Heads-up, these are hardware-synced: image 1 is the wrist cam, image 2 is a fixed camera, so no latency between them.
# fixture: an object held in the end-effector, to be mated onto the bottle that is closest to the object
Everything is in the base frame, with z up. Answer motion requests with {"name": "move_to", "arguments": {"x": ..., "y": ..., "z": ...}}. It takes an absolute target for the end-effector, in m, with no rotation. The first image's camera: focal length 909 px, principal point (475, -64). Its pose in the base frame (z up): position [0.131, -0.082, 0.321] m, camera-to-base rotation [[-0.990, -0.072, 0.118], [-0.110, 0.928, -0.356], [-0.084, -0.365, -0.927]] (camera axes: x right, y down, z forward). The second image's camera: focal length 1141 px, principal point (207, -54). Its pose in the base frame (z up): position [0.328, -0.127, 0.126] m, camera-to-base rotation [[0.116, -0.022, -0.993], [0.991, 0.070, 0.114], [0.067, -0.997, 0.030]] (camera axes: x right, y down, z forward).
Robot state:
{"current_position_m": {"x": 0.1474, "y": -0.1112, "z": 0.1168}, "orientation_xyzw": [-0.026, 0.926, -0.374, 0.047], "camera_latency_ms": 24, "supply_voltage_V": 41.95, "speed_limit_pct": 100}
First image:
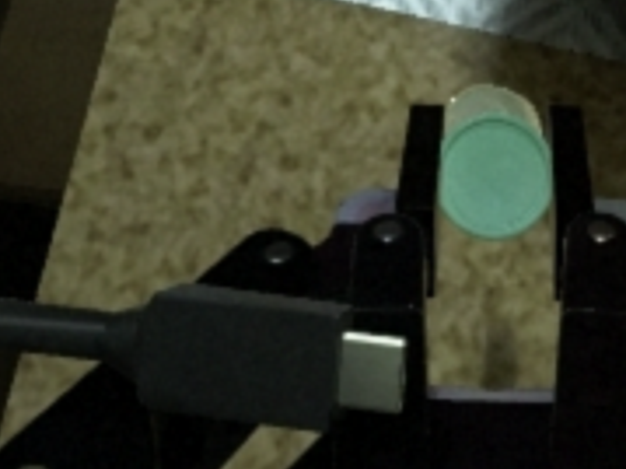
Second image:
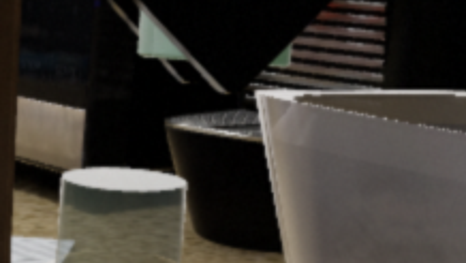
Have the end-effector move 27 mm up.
{"name": "move_to", "arguments": {"x": 0.1474, "y": -0.1112, "z": 0.1438}}
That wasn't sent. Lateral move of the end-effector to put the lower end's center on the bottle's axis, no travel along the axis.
{"name": "move_to", "arguments": {"x": 0.1541, "y": -0.1245, "z": 0.1168}}
